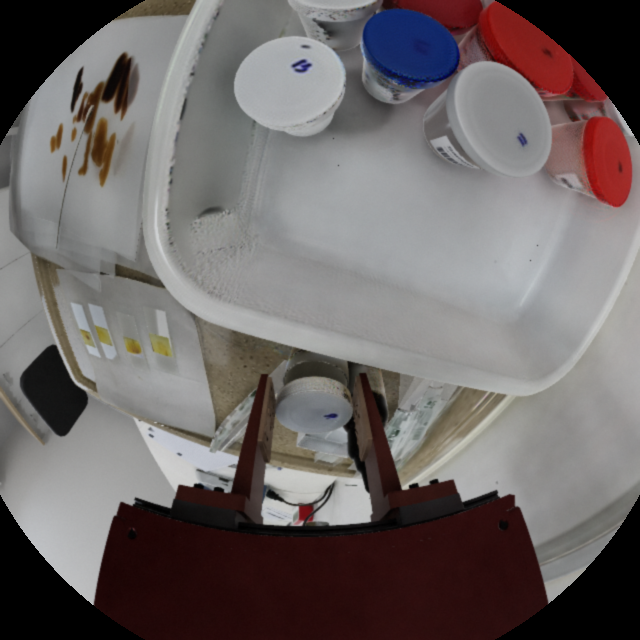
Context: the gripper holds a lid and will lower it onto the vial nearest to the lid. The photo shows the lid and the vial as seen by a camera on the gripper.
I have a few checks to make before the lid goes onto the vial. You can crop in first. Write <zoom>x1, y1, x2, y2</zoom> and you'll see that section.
<zoom>260, 310, 400, 450</zoom>
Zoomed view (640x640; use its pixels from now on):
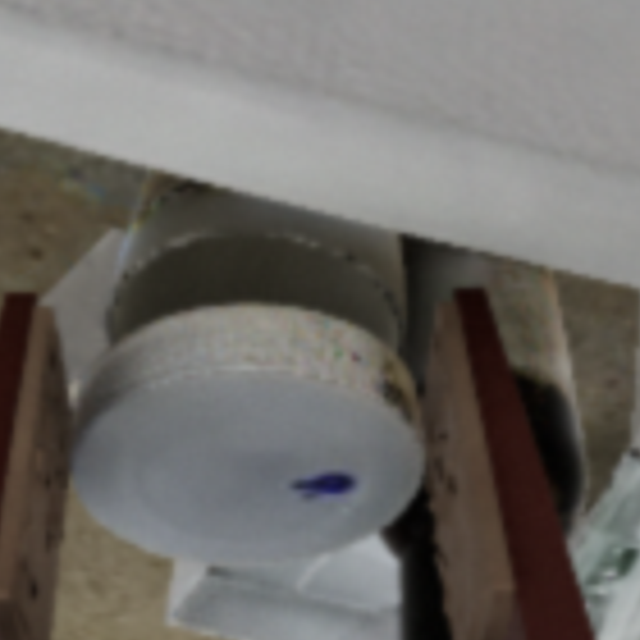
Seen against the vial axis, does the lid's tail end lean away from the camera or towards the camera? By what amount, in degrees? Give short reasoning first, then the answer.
Leading end at [246, 418]
10 mm back along its center line: [248, 483]
If it were straight, that would be at [240, 481]
The difference has a component of 1.3 px away from the camera
At about 4.87 px/mm, that's 1.3 / 4.87 = 0.3 mm
Its tail end leans asin(0.3 / 10) = 2° that way, so its leading end points towards the camera
Answer: Away, 2°
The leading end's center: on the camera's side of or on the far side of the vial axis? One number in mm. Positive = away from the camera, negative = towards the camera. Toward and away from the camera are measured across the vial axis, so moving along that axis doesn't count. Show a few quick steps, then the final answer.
Leading end at [246, 418], vial at [255, 342]
Gap along the axis ≈ 9.7 mm
Pushed straight on, it lands at [251, 362]
Its miss has a component of 19.5 px away from the camera
Scale that way ≈ 5.18 px/mm
Offset = 19.5 / 5.18 = 3.8 mm
Answer: 3.8
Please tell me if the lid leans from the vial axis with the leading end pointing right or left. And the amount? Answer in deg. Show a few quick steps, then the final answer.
Leading end at [246, 418]
10 mm back along its center line: [248, 483]
If it were straight, that would be at [240, 481]
The difference has a component of 7.9 px right
At about 8.45 px/mm, that's 7.9 / 8.45 = 0.9 mm
Its tail end leans asin(0.9 / 10) = 5° that way, so its leading end points left
Answer: Left, 5°
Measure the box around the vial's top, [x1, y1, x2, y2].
[104, 229, 407, 436]
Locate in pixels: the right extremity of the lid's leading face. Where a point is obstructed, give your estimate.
[415, 418]
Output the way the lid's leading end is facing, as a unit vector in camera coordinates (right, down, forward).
[-0.04, -0.56, 0.83]
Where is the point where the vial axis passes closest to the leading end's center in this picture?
[250, 399]
